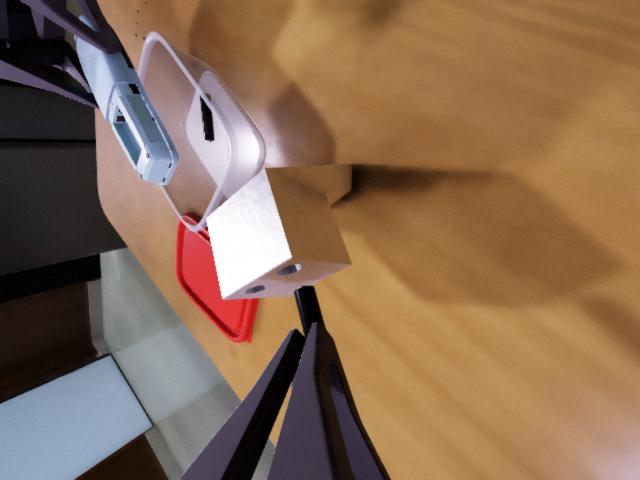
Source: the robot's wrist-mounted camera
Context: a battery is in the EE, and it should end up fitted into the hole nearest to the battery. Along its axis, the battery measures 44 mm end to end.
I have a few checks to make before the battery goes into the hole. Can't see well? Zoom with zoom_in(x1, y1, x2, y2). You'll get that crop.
zoom_in(230, 230, 340, 340)
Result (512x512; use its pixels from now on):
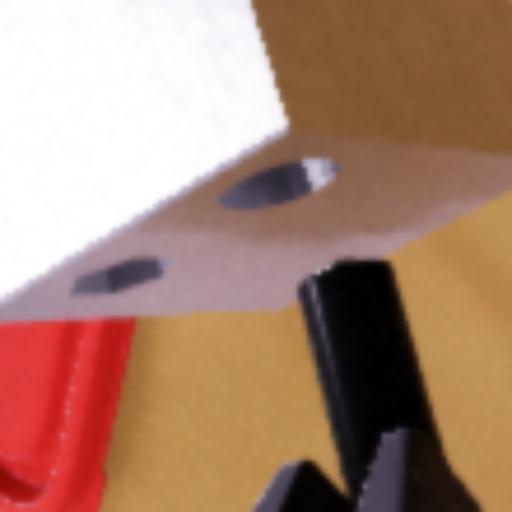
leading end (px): (340, 262)
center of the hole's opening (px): (278, 186)
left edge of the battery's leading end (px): (293, 275)
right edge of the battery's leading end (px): (387, 249)
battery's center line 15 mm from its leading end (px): (378, 405)
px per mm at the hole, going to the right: 9.6
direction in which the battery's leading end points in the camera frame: [-0.27, -0.90, 0.35]
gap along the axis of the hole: 9.9 mm
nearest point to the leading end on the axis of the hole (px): (305, 274)
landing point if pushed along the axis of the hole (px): (313, 174)
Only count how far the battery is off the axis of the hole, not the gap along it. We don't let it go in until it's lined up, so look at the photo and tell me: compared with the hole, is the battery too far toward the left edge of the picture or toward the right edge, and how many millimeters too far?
Toward the right edge, 3.8 mm
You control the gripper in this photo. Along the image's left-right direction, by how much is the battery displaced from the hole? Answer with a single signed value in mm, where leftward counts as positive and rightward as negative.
-3.8 mm
